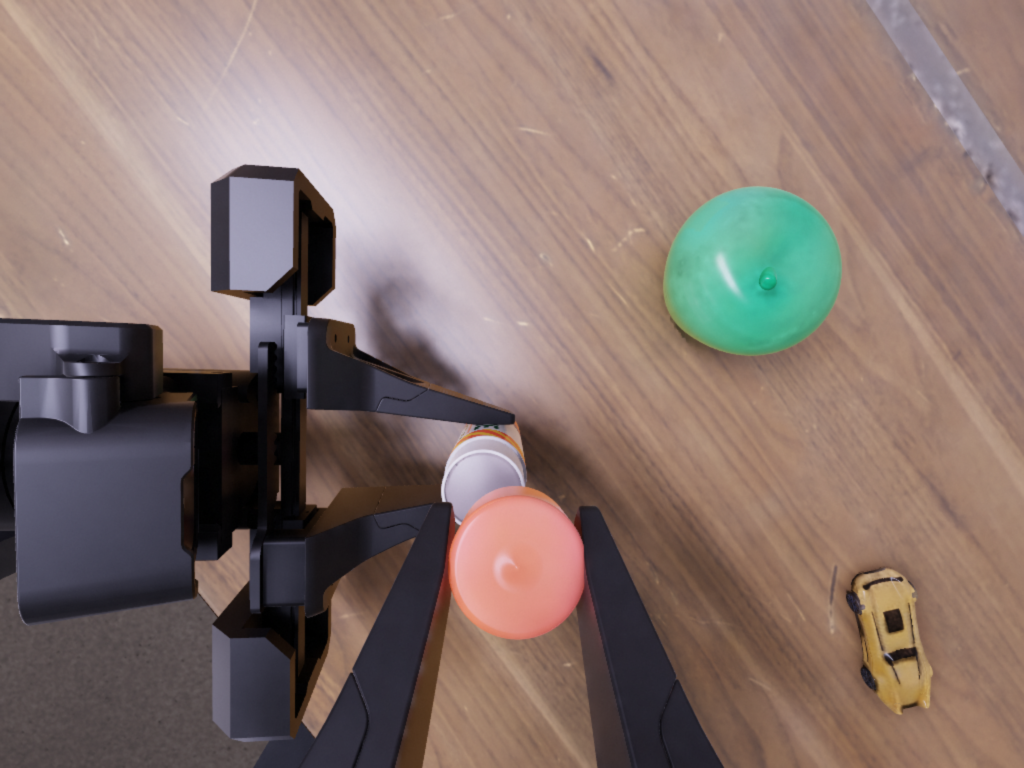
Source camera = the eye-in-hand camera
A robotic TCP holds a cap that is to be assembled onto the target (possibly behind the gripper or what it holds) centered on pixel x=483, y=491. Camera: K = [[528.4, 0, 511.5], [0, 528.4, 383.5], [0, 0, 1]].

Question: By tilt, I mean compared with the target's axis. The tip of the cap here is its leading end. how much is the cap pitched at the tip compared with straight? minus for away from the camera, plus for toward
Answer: -11°

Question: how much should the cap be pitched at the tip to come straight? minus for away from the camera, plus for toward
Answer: +11°

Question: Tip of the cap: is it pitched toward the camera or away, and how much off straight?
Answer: Away, 11°

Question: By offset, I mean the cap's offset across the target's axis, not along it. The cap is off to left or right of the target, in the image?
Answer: Right

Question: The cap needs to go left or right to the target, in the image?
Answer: Left

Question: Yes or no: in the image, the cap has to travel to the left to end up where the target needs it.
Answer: Yes

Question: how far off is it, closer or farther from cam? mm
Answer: farther, 4.4 mm

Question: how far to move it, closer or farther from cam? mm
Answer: closer, 4.4 mm

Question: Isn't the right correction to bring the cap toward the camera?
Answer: Yes
